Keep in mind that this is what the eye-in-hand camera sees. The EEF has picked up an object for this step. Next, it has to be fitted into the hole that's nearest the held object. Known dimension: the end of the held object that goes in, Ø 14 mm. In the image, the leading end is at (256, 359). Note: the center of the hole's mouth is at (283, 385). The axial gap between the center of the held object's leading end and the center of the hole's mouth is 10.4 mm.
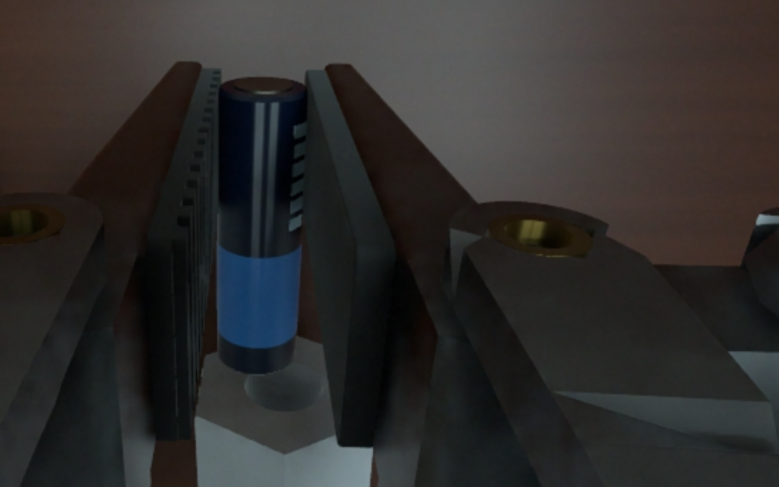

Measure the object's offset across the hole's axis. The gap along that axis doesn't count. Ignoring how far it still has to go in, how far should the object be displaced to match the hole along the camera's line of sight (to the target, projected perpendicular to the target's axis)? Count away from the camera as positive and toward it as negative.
+6 mm

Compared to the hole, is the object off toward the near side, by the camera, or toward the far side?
Toward the near side, 6 mm.

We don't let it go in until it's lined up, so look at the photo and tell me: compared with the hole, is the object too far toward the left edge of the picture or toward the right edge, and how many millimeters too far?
Toward the left edge, 5 mm

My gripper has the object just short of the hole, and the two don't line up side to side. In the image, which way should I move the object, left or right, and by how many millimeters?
Right, 5 mm

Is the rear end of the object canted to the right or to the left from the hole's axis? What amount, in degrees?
Right, 1 degree
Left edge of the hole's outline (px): (244, 384)
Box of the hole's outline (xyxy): [244, 361, 323, 411]
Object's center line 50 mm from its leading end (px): (263, 85)
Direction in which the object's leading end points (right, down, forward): [-0.01, 0.90, 0.43]
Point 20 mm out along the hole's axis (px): (285, 297)
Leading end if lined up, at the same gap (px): (284, 341)
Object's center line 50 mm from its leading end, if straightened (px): (255, 86)
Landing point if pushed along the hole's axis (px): (256, 405)
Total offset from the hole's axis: 8 mm
